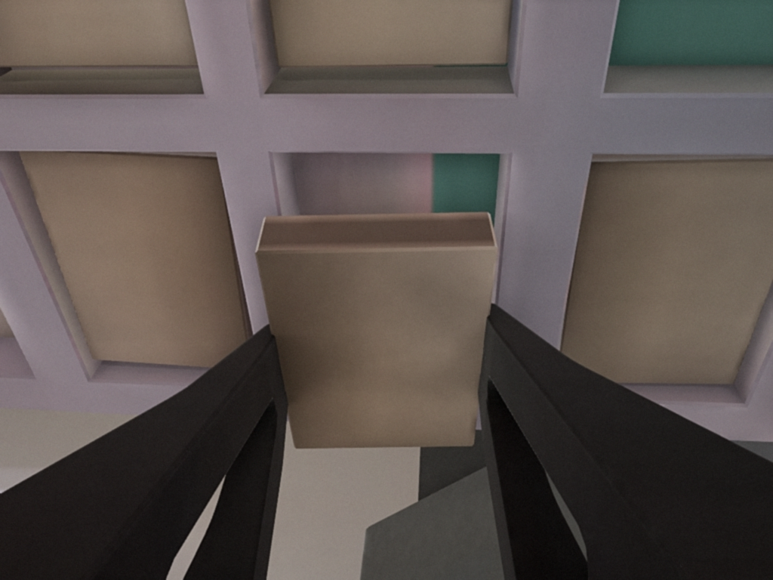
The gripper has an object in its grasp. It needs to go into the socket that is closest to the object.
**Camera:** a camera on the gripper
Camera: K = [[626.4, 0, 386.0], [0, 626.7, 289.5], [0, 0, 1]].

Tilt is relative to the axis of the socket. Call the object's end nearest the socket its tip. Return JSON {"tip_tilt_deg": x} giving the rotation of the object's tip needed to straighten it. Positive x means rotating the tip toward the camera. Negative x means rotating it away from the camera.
{"tip_tilt_deg": -4}

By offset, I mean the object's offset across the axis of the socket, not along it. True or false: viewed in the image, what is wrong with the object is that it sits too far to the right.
False

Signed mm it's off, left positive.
1.4 mm

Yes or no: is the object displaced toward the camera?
No

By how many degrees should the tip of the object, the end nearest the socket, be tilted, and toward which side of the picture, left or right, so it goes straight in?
5° to the right

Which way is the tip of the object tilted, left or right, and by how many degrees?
Left, 5 degrees
